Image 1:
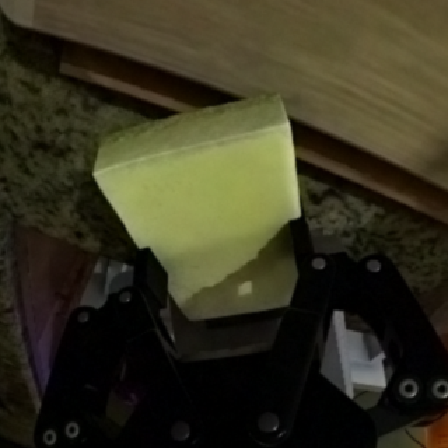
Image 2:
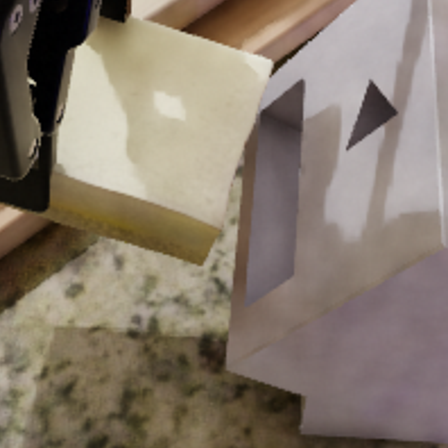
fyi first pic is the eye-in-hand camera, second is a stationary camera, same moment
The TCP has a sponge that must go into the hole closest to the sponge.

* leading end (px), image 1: (248, 296)
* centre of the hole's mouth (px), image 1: (246, 302)
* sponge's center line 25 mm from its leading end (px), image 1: (239, 272)
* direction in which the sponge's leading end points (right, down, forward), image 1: [0.16, 0.64, 0.76]
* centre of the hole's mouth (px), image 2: (276, 185)
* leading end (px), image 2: (244, 159)
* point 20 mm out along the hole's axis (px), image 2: (221, 161)
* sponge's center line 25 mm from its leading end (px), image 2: (165, 134)
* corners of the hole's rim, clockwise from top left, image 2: (260, 112), (305, 73), (295, 276), (243, 308)
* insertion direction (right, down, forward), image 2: [0.82, 0.38, 0.43]
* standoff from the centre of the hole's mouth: 11.0 mm
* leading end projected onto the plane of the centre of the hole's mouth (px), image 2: (273, 172)
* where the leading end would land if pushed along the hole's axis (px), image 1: (254, 297)
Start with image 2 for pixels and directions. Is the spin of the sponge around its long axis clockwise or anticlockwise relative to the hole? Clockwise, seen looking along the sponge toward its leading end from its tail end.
anticlockwise
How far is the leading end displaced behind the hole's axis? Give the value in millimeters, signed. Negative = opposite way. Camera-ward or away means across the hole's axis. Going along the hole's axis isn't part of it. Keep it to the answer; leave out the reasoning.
5.2
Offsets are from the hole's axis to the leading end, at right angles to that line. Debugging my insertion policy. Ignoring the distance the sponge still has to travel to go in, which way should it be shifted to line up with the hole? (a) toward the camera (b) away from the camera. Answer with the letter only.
a
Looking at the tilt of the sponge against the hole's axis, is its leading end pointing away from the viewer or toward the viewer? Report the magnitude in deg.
24° toward
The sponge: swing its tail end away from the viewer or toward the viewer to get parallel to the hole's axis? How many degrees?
24° toward
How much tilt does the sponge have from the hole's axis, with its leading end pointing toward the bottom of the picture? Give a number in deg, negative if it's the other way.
-6
